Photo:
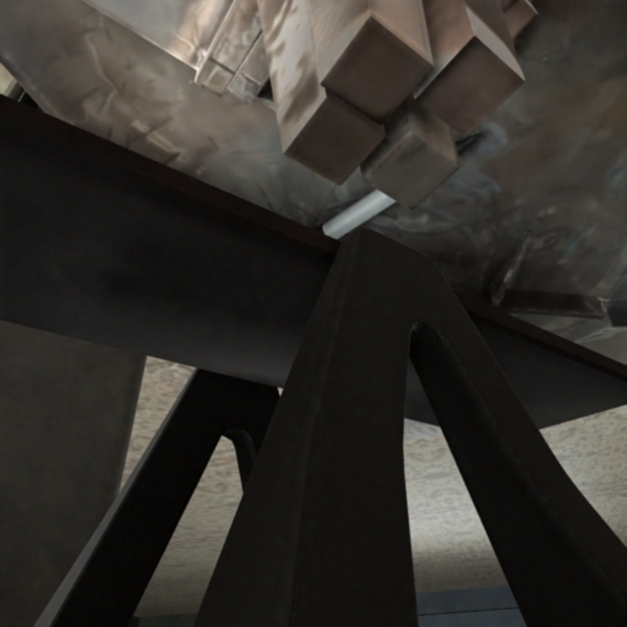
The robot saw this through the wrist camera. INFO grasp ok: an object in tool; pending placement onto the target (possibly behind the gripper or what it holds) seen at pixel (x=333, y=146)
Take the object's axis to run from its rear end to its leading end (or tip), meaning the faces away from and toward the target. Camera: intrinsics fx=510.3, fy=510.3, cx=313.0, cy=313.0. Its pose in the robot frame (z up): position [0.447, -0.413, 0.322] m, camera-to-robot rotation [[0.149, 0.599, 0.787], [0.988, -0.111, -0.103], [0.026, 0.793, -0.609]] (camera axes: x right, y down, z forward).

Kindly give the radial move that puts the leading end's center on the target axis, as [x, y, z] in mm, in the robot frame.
[-3.5, 7.2, 0.0]
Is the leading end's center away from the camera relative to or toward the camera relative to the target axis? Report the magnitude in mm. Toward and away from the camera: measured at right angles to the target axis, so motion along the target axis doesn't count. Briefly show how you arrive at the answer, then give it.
Leading end at (307, 320), target at (333, 146)
Gap along the axis ≈ 43.9 mm
Pushed straight on, it lands at (303, 164)
Its miss has a component of 16.0 px away from the camera
Scale that way ≈ 3.86 px/mm
Offset = 16.0 / 3.86 = 4.1 mm
So: Away, 4.1 mm
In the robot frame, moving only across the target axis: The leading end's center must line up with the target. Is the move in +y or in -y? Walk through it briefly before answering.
Move right ≈ 6.9 mm, along [0.10, 1.00, 0.00]
Move away from the camera ≈ -4.1 mm, along [1.00, -0.10, 0.00]
y: 6.9 × 1.0 + -4.1 × -0.1 = 7.3 mm
So: +y
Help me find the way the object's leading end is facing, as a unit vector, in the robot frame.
[-0.13, 0.04, -0.99]
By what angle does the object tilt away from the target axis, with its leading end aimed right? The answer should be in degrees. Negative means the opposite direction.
1
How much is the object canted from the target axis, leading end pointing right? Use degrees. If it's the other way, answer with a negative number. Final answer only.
1
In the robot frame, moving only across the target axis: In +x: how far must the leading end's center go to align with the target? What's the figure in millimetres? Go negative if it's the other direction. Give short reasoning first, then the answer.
Move right ≈ 6.9 mm, along [0.10, 1.00, 0.00]
Move away from the camera ≈ -4.1 mm, along [1.00, -0.10, 0.00]
x: 6.9 × 0.1 + -4.1 × 1.0 = -3.4 mm
So: -3.4
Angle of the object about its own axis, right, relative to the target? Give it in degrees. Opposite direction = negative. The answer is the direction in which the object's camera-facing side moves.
-1
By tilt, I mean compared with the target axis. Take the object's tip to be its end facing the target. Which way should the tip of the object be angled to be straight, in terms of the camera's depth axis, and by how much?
Away from the camera, 8°
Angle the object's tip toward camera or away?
away
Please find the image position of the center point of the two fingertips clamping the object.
(300, 311)
